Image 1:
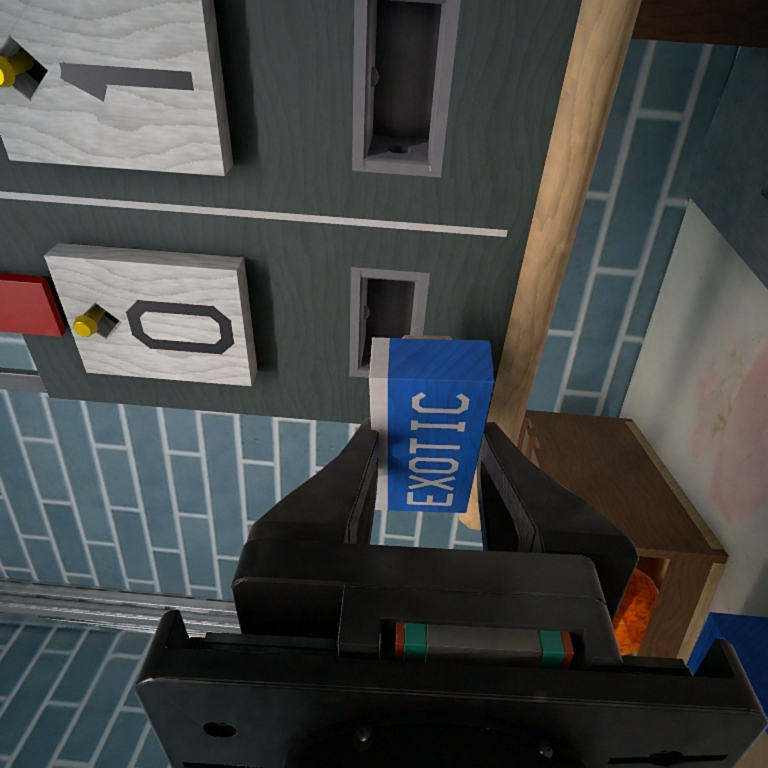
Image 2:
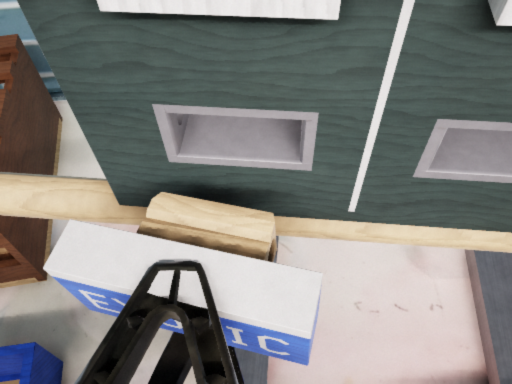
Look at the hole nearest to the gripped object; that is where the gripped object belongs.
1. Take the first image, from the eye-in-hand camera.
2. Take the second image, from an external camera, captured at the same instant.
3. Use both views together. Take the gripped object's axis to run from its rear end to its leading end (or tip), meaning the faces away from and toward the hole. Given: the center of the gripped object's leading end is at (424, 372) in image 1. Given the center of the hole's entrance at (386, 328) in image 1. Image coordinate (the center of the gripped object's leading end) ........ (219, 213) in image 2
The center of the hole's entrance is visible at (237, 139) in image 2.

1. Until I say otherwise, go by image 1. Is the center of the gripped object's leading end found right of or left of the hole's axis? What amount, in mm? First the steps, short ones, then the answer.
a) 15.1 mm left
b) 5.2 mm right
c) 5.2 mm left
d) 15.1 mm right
Leading end at (424, 372), hole at (386, 328)
Gap along the axis ≈ 19.3 mm
Pushed straight in, it lands at (425, 340)
Its miss has a component of 39.5 px right
Scale that way ≈ 2.61 px/mm
Offset = 39.5 / 2.61 = 15.1 mm
Answer: d
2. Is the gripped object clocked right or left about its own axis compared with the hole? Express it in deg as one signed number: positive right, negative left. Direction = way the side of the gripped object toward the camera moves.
-3
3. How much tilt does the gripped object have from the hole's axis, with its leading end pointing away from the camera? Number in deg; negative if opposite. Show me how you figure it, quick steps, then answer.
If it were straight, the gripped object would be seen about 39° from end-on
It's seen about 48° from end-on
Its rear end leans 48 - 39 = 9° away from the camera, so its leading end points towards the camera
Answer: -9
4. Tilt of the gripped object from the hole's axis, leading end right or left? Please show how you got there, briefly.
Leading end at (424, 372)
30 mm back along its center line: (425, 440)
If it were straight, that would be at (423, 430)
The difference has a component of 2.6 px right
At about 3.1 px/mm, that's 2.6 / 3.1 = 0.8 mm
Its rear end leans asin(0.8 / 30) = 2° that way, so its leading end points left
Answer: left
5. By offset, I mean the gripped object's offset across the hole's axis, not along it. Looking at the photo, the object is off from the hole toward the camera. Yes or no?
No
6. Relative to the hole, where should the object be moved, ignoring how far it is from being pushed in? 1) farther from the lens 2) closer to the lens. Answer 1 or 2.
2
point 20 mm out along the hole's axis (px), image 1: (383, 360)
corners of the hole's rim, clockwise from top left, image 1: (361, 277), (417, 281), (408, 373), (358, 369)
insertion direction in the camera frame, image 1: [0.07, -0.64, 0.76]
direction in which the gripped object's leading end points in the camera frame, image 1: [0.04, -0.76, 0.65]
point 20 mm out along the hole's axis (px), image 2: (228, 190)
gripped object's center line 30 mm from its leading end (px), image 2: (188, 300)
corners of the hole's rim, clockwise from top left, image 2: (167, 113), (304, 121), (300, 162), (178, 155)
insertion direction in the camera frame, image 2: [0.10, -0.82, 0.56]
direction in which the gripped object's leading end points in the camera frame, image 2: [0.26, -0.82, 0.52]
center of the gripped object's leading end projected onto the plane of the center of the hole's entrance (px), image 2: (227, 167)
